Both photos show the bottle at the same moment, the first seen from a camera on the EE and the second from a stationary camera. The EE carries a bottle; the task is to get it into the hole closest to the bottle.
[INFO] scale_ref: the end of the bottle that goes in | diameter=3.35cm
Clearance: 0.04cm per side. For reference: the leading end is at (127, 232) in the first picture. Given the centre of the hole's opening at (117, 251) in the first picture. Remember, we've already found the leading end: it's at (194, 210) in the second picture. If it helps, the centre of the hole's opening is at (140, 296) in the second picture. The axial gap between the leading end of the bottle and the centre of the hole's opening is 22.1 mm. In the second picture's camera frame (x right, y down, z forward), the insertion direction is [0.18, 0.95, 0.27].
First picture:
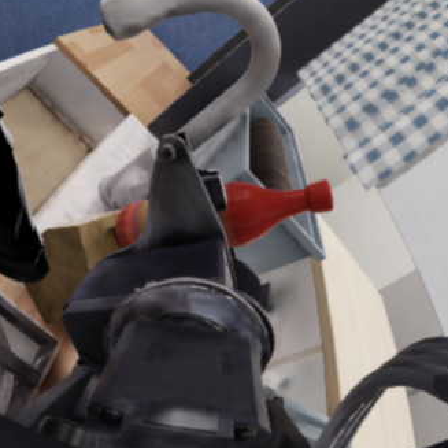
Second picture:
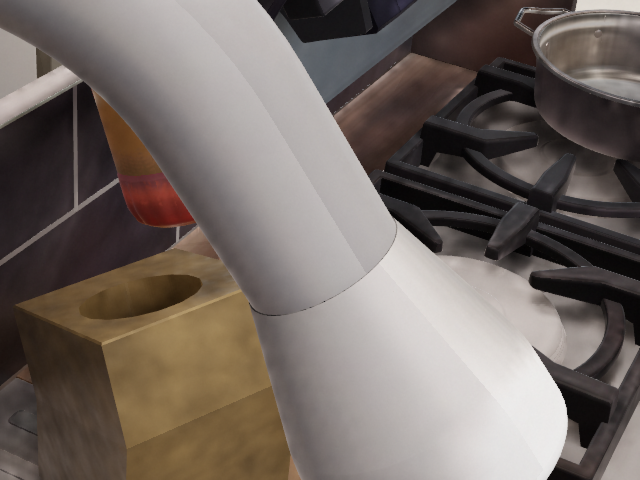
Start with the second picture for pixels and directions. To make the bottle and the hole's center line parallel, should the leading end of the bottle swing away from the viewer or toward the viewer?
toward
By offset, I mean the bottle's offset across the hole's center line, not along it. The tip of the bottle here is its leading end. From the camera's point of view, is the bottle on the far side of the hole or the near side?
The near side
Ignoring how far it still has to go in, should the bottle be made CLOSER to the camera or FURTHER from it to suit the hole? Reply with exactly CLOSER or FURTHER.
FURTHER
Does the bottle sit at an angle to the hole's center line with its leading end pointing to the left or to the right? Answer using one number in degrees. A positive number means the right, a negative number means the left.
4
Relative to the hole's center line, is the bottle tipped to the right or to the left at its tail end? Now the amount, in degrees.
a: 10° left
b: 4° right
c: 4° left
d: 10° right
c
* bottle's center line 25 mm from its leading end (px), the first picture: (166, 226)
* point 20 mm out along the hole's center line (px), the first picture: (142, 249)
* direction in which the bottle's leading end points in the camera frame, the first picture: [-0.90, 0.22, 0.36]
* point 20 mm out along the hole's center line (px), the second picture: (124, 227)
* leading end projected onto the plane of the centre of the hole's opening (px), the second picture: (211, 287)
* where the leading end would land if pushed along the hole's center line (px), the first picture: (99, 235)
